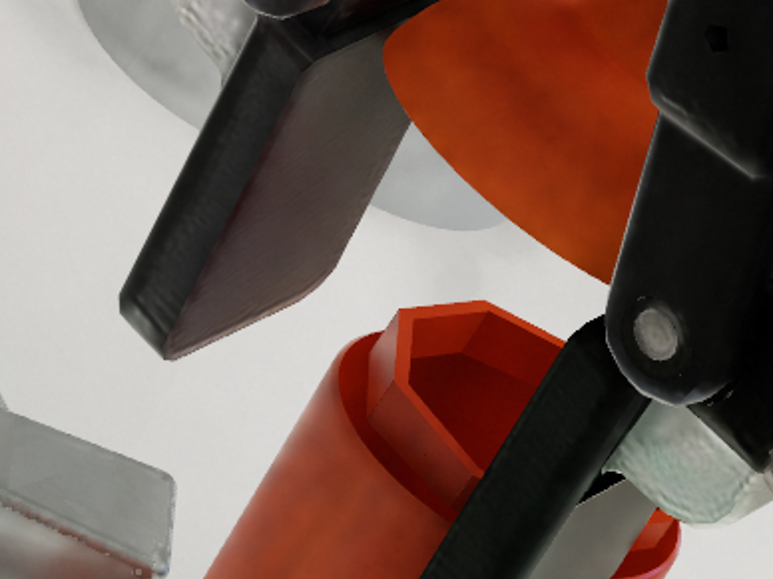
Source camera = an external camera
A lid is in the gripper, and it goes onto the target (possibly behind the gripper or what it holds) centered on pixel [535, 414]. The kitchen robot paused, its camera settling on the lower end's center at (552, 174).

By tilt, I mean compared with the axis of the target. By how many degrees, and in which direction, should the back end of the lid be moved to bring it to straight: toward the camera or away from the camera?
9°, toward the camera
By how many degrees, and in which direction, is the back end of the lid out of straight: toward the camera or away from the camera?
9°, away from the camera
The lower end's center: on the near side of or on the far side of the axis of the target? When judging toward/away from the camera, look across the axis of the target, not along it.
Near side
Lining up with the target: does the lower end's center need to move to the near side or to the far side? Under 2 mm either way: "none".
Far side
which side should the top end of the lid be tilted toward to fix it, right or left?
left
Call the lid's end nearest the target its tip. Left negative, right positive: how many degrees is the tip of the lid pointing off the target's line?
-5°
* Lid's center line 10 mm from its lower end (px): (625, 85)
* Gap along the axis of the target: 26.9 mm
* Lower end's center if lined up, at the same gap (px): (697, 186)
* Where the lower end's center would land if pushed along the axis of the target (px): (390, 408)
